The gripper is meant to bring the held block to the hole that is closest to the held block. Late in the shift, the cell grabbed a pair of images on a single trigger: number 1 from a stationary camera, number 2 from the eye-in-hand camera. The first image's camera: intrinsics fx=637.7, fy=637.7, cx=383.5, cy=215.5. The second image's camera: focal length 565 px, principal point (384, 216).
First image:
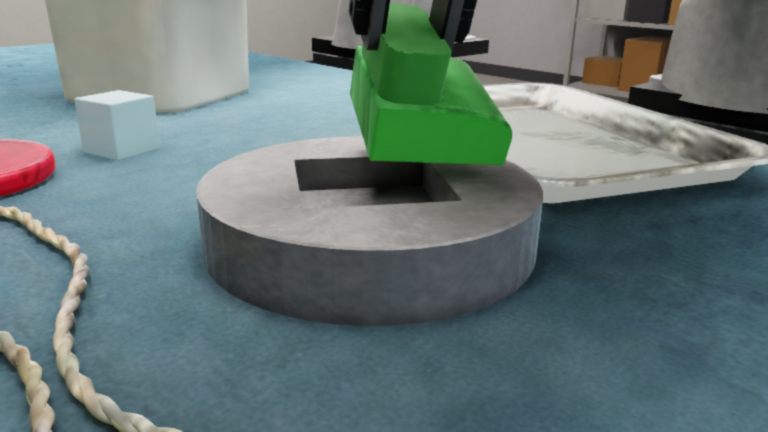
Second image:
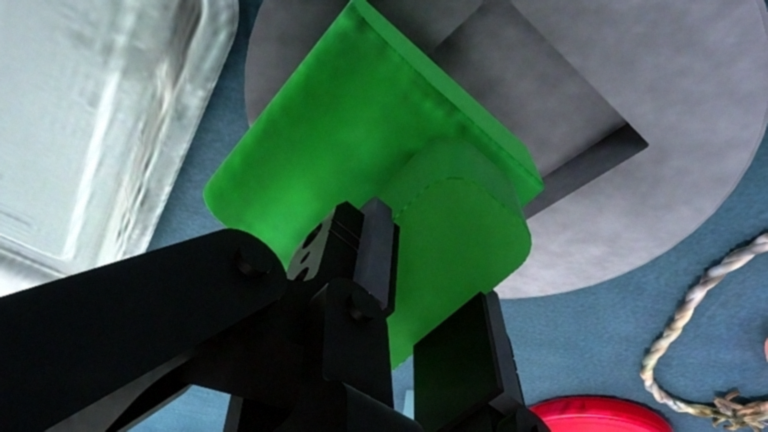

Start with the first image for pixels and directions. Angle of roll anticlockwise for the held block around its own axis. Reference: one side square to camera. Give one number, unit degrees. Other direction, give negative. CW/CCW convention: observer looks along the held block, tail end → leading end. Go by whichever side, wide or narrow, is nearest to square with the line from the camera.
19
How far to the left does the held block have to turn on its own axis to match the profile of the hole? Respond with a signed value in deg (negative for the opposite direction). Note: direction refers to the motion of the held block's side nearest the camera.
1
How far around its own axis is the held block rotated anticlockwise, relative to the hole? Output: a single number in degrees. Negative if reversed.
1
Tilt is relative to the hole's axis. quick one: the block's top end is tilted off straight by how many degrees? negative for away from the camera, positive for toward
+14°
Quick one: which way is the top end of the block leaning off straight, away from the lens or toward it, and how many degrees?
Toward the lens, 14°
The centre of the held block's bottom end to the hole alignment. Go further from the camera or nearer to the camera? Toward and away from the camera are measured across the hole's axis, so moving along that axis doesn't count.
Nearer
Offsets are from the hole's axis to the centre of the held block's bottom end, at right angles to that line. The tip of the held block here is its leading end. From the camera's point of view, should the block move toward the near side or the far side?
Toward the near side.
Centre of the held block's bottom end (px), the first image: (422, 128)
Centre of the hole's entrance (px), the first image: (370, 178)
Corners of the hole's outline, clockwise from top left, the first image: (294, 159), (423, 154), (462, 200), (302, 208)
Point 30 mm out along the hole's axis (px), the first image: (371, 114)
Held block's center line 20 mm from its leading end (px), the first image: (430, 90)
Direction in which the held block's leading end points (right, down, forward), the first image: [-0.15, 0.80, 0.58]
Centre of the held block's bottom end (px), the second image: (369, 157)
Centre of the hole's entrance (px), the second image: (486, 143)
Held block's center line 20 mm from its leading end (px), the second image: (364, 188)
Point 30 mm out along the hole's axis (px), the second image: (483, 207)
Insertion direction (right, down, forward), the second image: [0.15, -0.68, 0.71]
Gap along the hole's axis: 18 mm
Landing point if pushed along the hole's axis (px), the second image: (379, 122)
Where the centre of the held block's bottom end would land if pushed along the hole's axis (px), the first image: (420, 164)
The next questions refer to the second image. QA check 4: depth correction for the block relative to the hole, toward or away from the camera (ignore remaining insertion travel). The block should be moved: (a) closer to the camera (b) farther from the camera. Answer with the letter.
b
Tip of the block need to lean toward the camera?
Yes
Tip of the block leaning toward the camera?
No
